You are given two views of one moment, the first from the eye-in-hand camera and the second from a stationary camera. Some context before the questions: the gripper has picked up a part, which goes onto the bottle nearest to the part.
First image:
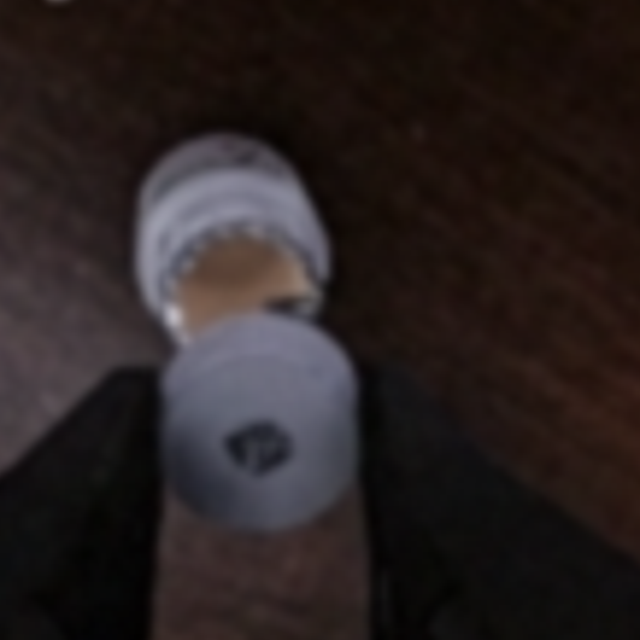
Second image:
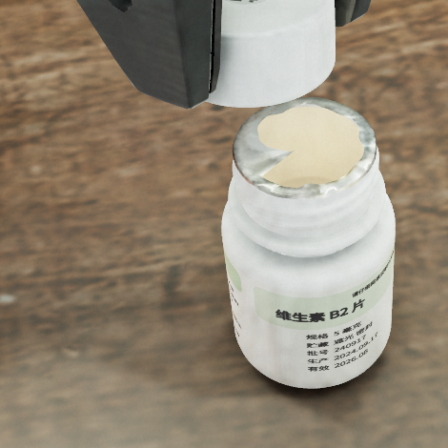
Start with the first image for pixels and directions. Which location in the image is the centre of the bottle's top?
(241, 301)

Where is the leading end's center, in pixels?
(260, 401)

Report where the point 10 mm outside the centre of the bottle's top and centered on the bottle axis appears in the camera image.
(247, 326)

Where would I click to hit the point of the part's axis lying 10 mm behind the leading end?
(259, 440)

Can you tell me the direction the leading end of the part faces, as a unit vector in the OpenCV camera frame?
[0.00, -0.40, 0.92]

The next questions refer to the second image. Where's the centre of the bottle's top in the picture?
(304, 144)

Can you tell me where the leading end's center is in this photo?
(250, 59)

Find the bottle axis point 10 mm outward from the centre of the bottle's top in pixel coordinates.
(302, 95)

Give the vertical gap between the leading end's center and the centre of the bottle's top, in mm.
12.0

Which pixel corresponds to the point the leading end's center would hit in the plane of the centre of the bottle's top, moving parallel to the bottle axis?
(255, 118)

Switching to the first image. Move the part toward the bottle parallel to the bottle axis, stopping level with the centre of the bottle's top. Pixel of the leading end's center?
(252, 366)

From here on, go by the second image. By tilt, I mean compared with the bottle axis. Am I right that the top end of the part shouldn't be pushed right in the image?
Yes

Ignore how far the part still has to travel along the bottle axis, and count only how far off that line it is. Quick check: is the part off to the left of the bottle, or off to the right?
It's off to the left.

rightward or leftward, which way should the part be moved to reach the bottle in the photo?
rightward

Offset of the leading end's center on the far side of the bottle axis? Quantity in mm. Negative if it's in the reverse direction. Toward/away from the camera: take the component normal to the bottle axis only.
6.7

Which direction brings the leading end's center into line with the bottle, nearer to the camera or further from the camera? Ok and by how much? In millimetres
6.7 mm nearer

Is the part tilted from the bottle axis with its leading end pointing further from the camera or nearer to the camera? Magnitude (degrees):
7 degrees nearer

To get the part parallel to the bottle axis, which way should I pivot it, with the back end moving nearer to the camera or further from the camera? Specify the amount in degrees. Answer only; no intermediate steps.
7 degrees nearer
